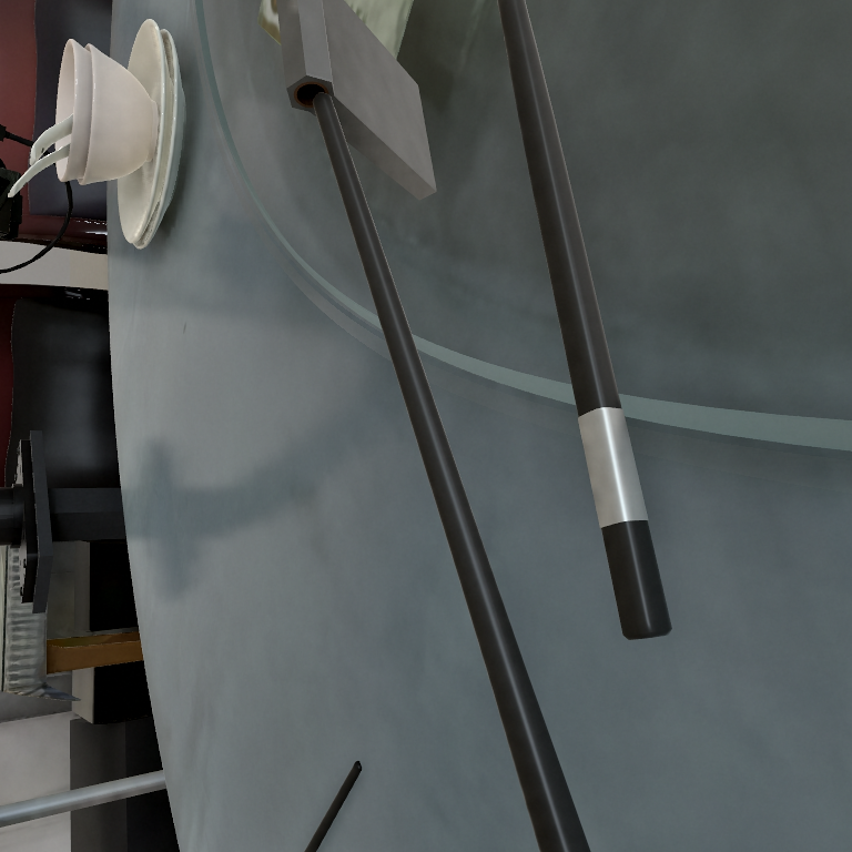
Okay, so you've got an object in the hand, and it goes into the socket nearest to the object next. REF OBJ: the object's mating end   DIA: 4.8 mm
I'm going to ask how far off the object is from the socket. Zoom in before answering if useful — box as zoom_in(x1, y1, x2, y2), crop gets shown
zoom_in(260, 50, 410, 200)
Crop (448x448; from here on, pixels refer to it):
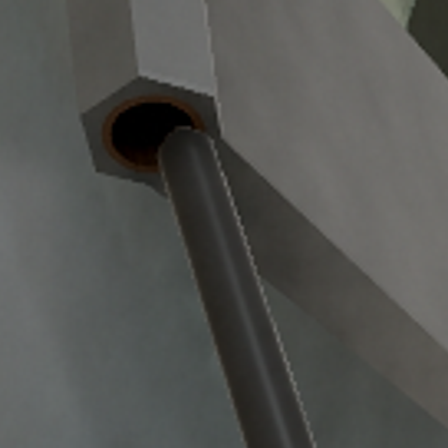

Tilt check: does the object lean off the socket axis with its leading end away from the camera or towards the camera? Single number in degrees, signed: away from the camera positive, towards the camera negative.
2

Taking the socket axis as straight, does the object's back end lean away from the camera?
No
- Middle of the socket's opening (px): [153, 134]
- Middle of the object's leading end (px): [182, 142]
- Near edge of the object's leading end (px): [179, 119]
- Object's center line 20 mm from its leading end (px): [250, 353]
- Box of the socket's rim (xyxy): [110, 102, 196, 166]
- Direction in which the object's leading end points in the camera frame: [-0.29, -0.91, 0.30]
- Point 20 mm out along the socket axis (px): [180, 357]
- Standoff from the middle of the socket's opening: 1 mm
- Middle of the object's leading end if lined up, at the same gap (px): [155, 146]
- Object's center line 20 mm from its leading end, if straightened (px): [210, 365]
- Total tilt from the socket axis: 9 deg
